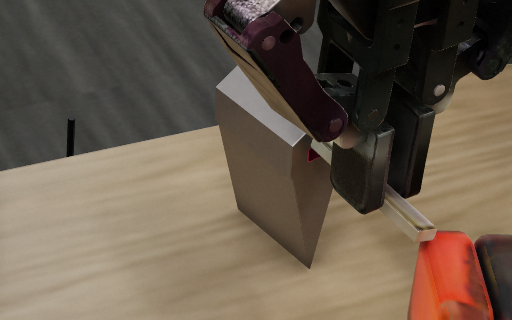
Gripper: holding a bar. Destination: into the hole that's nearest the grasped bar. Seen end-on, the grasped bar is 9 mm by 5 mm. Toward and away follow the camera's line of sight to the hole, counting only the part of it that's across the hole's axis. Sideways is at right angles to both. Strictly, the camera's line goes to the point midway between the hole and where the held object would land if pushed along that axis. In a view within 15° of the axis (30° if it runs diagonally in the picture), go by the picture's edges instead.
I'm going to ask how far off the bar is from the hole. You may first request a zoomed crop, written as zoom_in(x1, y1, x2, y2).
zoom_in(260, 90, 360, 190)
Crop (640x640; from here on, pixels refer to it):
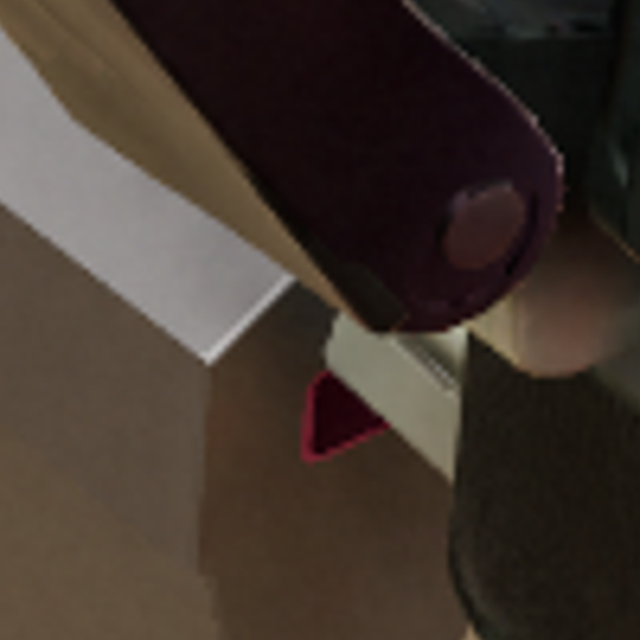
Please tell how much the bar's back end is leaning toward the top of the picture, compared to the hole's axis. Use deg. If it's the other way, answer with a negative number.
-3.9
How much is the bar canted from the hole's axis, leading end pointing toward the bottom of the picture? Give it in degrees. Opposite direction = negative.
-3.9
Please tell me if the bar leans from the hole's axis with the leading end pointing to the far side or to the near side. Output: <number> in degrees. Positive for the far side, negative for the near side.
+1.6
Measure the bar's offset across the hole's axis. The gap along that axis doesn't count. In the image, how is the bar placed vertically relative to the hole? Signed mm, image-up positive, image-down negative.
+3 mm
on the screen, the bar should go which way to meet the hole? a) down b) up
a
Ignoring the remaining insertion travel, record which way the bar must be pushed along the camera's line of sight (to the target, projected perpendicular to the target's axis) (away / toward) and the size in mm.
Away, 4 mm
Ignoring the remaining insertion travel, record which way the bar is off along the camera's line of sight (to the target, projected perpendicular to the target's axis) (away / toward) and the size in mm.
Toward, 4 mm
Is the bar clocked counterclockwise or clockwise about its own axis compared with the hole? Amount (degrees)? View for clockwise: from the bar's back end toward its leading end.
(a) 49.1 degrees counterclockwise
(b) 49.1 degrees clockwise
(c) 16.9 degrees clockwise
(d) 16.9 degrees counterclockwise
c
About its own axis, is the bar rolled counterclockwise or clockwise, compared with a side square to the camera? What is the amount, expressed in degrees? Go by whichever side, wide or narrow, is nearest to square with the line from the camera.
counterclockwise, 33.6 degrees
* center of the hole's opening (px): [379, 389]
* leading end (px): [391, 320]
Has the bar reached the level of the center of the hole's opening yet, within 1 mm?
yes
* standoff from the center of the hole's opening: 0 mm
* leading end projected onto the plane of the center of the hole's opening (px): [386, 316]
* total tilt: 4.2 degrees
